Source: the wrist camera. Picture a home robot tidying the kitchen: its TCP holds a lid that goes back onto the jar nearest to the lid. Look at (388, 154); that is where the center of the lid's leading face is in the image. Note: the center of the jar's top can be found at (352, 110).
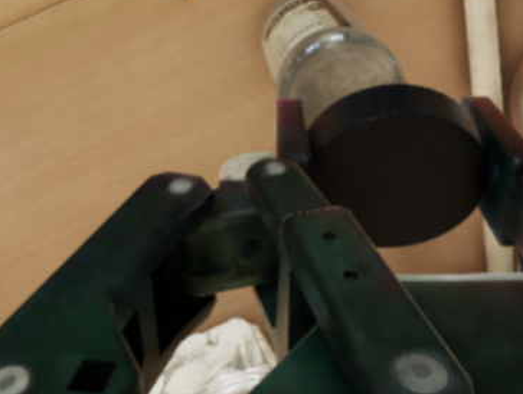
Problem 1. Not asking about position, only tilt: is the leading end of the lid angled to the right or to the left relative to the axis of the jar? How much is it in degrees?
right, 5.5°

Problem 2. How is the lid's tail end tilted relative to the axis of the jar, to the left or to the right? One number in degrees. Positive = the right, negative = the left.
-5.5

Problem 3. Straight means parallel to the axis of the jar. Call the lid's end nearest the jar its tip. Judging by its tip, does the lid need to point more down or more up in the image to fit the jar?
down
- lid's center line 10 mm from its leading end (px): (395, 184)
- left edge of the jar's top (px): (291, 113)
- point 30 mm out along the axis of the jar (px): (379, 155)
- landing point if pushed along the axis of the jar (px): (358, 108)
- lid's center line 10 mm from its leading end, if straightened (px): (400, 173)
